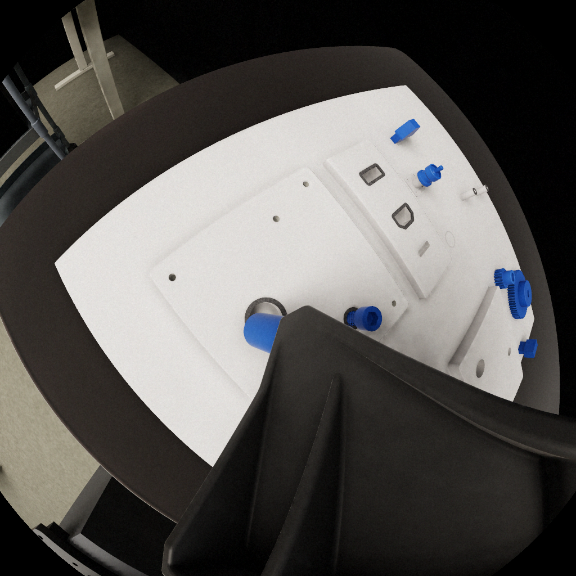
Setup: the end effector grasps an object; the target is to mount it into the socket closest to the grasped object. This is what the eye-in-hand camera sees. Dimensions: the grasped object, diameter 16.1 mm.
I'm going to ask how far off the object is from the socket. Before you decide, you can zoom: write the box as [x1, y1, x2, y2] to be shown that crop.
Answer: [200, 270, 310, 380]
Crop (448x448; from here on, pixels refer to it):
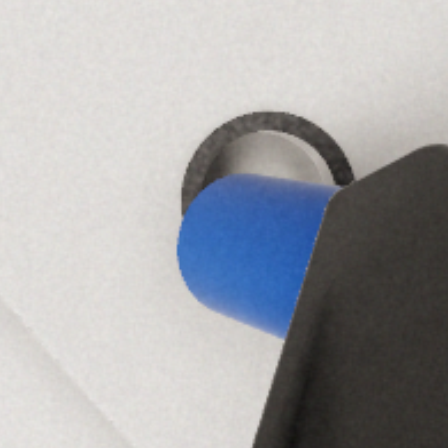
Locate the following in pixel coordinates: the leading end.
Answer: [240, 244]
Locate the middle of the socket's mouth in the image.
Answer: [270, 200]
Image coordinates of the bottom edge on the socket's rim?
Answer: [270, 270]
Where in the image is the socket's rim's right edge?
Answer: [339, 200]
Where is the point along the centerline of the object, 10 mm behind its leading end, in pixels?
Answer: [288, 257]
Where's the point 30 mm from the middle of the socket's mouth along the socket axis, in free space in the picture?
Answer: [331, 207]
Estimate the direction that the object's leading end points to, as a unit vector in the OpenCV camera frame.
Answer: [-0.58, 0.01, 0.81]
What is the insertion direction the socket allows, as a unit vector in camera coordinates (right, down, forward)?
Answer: [-0.27, 0.10, 0.96]
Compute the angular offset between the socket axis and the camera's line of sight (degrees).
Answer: 11 deg
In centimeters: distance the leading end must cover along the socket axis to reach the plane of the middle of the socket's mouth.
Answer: Hard to tell from nearly end-on: about 0.6 to 1.9 cm. A side view would settle it.
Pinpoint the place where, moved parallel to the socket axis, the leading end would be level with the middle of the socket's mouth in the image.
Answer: [228, 239]
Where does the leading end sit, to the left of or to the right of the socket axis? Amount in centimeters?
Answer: left, 0.5 cm
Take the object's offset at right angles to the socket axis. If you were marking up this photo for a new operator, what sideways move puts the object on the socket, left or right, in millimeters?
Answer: Right, 5 mm
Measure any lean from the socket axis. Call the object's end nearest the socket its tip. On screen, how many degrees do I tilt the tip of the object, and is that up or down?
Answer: 4°, down
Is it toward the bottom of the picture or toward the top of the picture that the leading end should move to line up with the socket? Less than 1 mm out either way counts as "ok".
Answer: up
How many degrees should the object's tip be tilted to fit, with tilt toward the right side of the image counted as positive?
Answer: 20°
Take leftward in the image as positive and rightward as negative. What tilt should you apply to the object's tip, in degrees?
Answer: -20°
